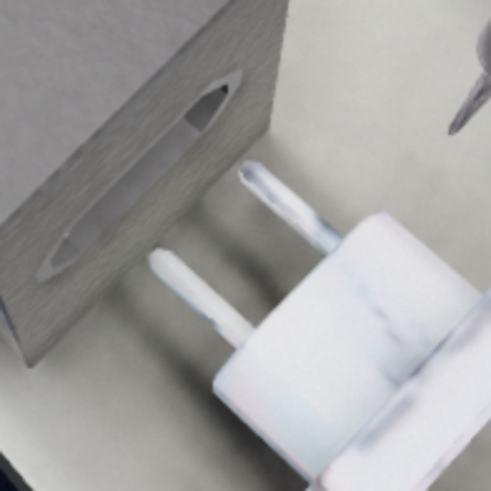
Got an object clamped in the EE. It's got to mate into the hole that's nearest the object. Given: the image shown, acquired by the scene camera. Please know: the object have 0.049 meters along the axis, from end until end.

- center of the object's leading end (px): (198, 209)
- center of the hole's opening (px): (141, 175)
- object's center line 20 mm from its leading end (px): (303, 303)
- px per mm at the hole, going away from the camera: 1.5
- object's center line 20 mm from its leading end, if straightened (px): (302, 303)
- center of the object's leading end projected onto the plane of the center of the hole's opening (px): (150, 166)
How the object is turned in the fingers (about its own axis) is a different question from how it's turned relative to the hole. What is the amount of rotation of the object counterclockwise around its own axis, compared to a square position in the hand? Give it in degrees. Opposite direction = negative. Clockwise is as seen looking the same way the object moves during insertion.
-4
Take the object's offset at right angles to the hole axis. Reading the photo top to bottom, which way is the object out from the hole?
Toward the top
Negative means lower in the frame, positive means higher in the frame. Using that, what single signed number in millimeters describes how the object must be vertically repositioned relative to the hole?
-2 mm
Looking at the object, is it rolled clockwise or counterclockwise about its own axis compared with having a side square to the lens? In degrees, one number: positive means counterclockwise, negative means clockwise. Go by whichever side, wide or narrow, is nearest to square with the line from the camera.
-18
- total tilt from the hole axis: 0 deg
